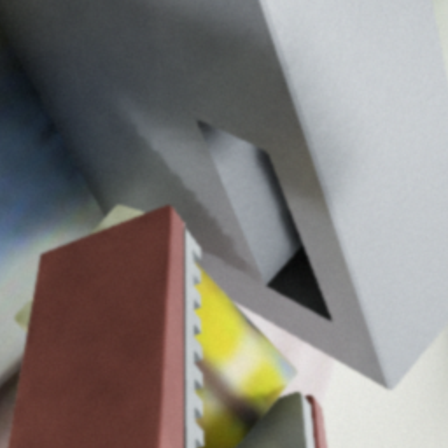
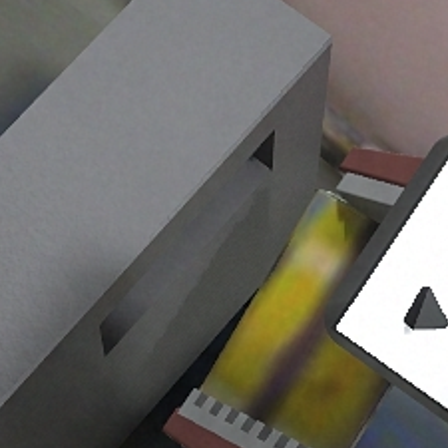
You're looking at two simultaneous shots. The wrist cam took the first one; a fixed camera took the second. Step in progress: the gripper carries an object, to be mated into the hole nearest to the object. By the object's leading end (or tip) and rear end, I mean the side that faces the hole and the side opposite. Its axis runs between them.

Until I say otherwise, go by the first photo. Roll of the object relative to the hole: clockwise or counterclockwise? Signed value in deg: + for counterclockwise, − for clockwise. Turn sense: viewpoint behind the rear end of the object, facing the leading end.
24

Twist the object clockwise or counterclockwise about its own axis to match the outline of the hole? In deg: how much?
clockwise, 24°

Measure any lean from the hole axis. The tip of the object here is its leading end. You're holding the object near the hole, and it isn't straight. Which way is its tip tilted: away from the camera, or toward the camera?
toward

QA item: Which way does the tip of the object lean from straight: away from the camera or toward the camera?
The tip leans 7° toward the camera.

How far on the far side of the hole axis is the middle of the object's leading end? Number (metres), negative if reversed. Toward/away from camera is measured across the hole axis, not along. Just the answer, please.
0.000

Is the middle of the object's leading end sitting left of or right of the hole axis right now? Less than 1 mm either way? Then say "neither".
neither
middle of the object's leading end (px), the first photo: (211, 289)
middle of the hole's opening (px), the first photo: (268, 226)
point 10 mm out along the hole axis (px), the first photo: (223, 274)
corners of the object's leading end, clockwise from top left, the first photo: (119, 202), (151, 212), (301, 373), (264, 355)
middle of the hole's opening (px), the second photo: (189, 243)
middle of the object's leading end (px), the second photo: (260, 294)
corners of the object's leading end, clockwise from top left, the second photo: (318, 186), (328, 190), (206, 396), (191, 400)
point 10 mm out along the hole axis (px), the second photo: (243, 284)
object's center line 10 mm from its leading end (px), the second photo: (321, 331)
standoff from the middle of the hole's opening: 0.013 m
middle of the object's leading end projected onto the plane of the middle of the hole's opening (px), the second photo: (191, 241)
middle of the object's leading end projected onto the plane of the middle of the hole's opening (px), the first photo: (268, 228)
